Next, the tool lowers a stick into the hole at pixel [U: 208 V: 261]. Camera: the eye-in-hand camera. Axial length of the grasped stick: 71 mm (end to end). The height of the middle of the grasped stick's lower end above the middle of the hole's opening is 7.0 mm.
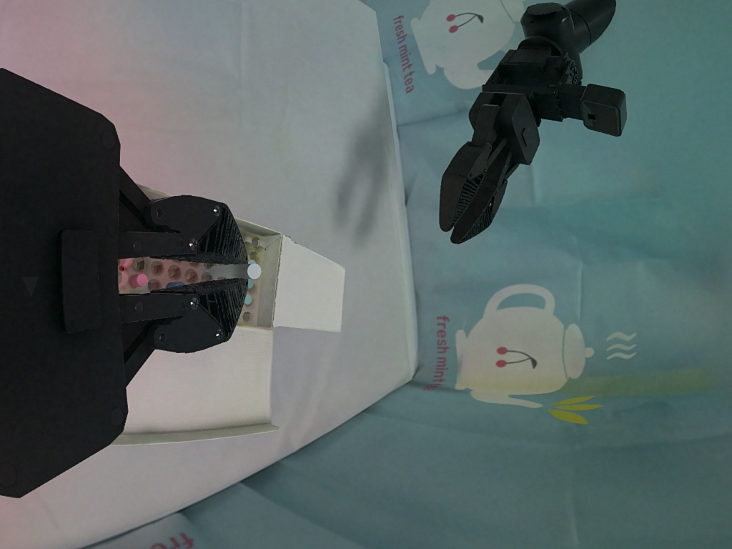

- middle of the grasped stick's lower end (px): (214, 271)
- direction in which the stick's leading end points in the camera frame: [-0.70, -0.01, 0.72]

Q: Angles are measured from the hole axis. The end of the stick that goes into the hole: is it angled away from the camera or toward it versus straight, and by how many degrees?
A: Away from the camera, 10°

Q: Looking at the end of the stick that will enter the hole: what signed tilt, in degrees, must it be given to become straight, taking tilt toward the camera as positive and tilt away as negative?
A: 10°
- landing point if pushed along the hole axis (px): (209, 271)
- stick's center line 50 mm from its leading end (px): (240, 271)

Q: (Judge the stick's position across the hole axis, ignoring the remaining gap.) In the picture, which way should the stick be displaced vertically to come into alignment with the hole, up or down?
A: Up
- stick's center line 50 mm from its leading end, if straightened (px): (251, 266)

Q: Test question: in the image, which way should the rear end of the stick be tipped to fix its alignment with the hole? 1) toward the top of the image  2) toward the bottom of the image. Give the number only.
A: 1

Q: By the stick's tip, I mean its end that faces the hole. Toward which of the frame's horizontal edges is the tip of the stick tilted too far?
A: Toward the top edge
